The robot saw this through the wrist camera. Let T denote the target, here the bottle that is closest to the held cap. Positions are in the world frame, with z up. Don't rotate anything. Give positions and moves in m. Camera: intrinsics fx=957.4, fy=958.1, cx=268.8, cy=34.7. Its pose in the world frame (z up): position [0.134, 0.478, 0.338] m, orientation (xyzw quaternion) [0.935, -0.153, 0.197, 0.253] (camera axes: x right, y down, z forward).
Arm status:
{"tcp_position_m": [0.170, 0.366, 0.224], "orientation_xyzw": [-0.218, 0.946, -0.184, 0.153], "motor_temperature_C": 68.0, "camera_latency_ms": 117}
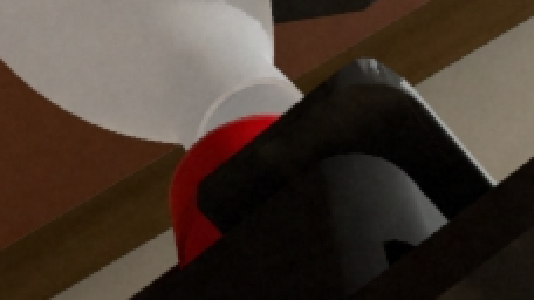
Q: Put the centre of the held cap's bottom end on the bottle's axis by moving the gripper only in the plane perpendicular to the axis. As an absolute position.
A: [0.178, 0.361, 0.224]
